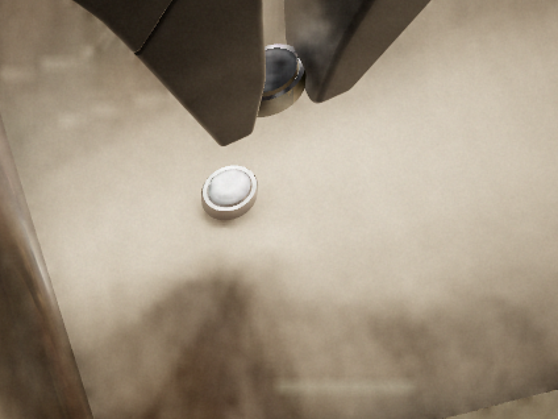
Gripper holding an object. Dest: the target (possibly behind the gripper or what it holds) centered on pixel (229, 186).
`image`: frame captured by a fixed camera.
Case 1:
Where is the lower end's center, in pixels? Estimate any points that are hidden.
[267, 89]
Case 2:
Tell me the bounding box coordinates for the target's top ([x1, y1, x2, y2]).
[202, 162, 258, 209]
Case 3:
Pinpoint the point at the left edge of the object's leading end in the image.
[230, 96]
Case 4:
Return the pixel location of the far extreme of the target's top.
[231, 162]
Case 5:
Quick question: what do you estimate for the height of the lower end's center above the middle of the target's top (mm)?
23
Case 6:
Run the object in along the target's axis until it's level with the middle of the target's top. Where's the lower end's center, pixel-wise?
[257, 187]
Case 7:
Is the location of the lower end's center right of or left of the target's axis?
Right
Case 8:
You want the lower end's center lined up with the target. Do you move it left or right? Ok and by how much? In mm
4 mm left
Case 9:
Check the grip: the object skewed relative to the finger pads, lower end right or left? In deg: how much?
0°
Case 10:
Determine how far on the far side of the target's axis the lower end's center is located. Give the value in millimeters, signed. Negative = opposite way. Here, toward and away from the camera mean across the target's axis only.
-1
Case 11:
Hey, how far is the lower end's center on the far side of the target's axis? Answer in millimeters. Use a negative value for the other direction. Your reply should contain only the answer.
-1
